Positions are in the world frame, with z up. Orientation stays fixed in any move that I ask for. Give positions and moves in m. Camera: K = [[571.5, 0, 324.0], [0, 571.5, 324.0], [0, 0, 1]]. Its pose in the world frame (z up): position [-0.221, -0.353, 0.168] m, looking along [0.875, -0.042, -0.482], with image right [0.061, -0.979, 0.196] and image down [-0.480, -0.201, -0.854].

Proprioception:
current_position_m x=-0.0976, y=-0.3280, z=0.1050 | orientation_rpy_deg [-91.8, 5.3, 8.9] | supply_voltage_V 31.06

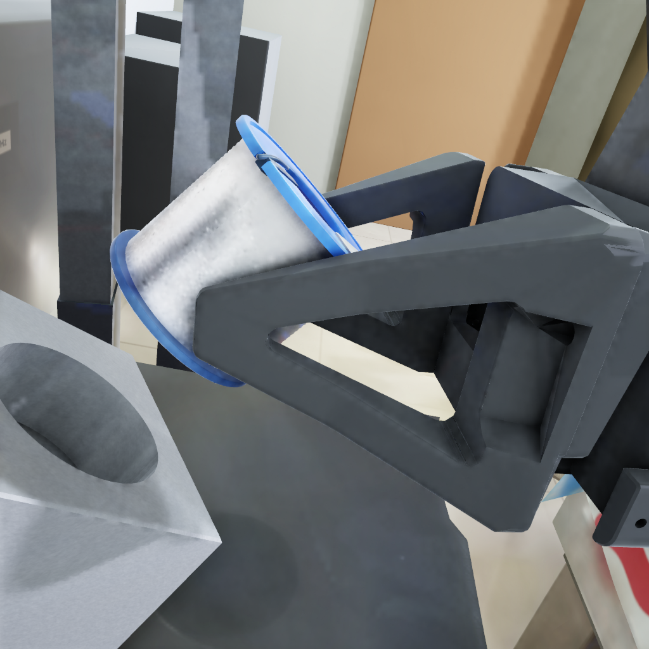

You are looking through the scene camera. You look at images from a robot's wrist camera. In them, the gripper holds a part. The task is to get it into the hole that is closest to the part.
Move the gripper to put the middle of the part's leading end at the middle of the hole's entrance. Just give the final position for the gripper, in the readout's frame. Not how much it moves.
x=-0.1068, y=-0.3059, z=0.0751
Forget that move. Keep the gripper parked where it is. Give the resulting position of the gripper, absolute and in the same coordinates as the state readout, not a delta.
x=-0.0976, y=-0.3280, z=0.1050
